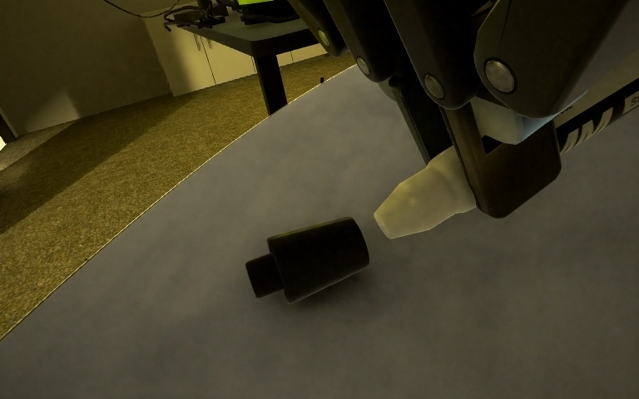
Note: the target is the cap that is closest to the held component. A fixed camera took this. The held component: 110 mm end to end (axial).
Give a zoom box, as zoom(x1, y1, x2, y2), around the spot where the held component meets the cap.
zoom(330, 140, 480, 290)
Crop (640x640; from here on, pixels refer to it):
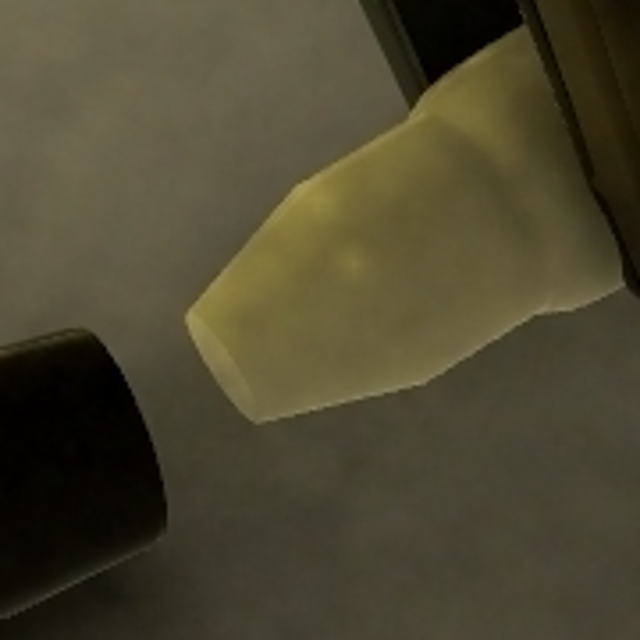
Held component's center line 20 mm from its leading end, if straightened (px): x=503, y=265
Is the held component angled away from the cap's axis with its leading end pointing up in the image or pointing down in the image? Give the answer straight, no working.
Down
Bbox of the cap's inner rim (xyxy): [66, 329, 162, 541]
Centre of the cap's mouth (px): x=111, y=435
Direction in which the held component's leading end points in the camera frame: [-0.86, 0.51, -0.09]
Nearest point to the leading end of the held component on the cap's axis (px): x=200, y=402
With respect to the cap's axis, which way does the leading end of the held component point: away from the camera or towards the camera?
Away
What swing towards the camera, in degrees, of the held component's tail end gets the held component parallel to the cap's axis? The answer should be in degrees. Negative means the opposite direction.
-8
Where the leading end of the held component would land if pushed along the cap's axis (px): x=128, y=402
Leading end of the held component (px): x=222, y=367
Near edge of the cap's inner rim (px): x=140, y=425
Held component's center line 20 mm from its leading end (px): x=491, y=203
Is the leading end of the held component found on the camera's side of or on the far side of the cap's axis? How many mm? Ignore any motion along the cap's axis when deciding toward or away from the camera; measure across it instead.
Camera's side, 6.6 mm
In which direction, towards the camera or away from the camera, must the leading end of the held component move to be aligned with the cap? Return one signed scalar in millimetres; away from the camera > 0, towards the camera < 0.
6.6
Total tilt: 13°
